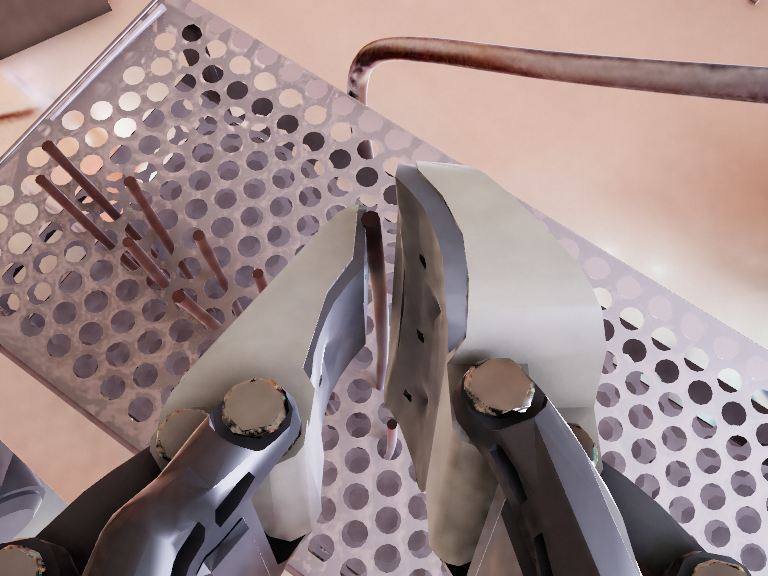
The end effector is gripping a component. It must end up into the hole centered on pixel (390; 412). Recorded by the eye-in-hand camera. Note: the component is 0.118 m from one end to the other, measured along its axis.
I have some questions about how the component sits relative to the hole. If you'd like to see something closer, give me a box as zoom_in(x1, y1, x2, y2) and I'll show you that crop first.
zoom_in(330, 330, 440, 440)
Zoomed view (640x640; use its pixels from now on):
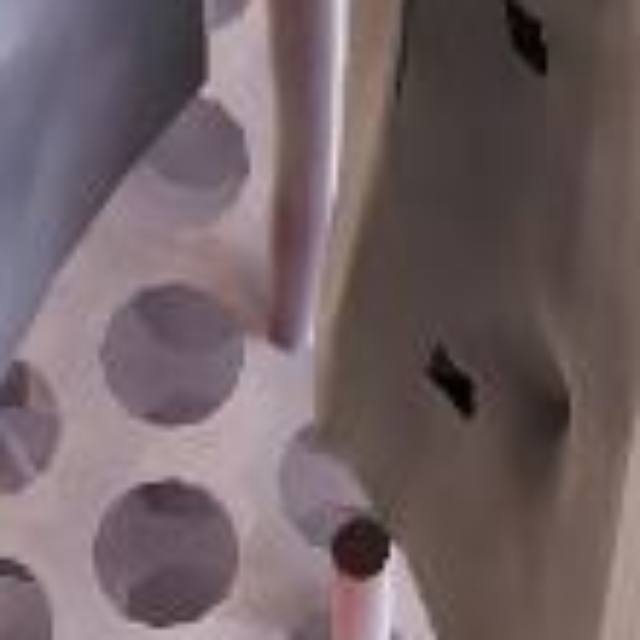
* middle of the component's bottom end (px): (290, 328)
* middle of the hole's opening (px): (350, 480)
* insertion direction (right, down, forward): [-0.01, 0.31, 0.95]
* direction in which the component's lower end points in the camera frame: [0.01, 0.36, 0.93]
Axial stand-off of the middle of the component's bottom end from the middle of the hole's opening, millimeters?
Unclear when looking along the axis: roughly 0 to 4 mm. A side view would settle it.
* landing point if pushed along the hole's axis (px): (290, 330)
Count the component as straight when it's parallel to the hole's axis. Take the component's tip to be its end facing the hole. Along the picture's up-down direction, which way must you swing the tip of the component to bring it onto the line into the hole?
Upward
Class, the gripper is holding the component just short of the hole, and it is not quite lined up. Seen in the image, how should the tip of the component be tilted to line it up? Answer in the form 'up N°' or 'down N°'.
up 3°
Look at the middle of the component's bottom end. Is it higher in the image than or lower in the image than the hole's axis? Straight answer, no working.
higher
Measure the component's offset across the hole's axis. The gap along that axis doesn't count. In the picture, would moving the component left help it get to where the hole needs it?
No
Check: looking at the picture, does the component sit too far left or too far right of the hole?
Too far left
